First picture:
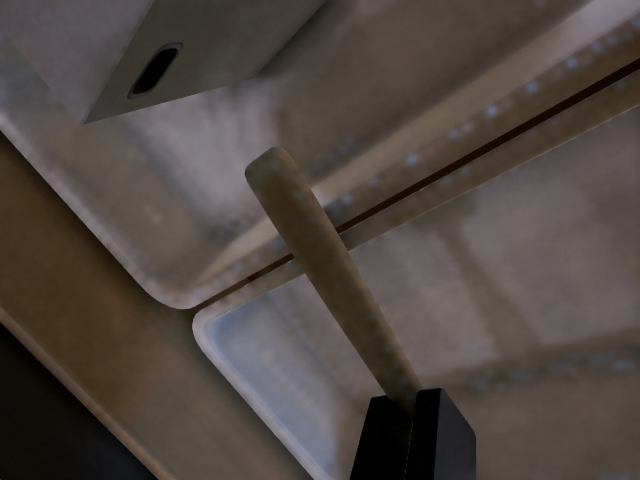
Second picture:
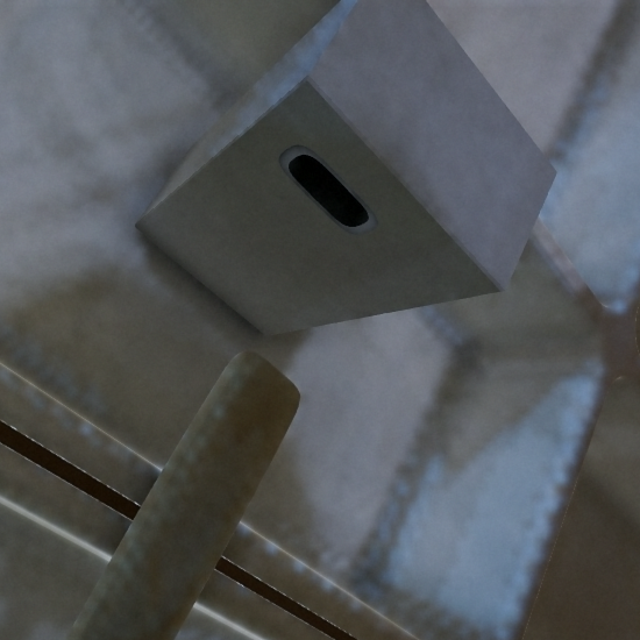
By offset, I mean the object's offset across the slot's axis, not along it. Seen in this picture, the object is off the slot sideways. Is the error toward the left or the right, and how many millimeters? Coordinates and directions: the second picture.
Toward the right, 7.0 mm
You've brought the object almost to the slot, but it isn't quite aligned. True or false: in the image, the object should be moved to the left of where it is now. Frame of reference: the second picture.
True
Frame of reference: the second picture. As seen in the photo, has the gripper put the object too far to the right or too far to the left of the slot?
It has put it too far to the right.
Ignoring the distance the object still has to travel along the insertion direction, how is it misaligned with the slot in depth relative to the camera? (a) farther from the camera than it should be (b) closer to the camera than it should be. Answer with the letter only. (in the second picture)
a
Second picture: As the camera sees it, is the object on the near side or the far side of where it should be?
the far side
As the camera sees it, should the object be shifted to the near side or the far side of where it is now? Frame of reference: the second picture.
the near side
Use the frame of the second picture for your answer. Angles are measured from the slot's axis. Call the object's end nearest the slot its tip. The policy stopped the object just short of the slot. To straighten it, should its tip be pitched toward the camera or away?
Its tip should be pitched toward the camera.
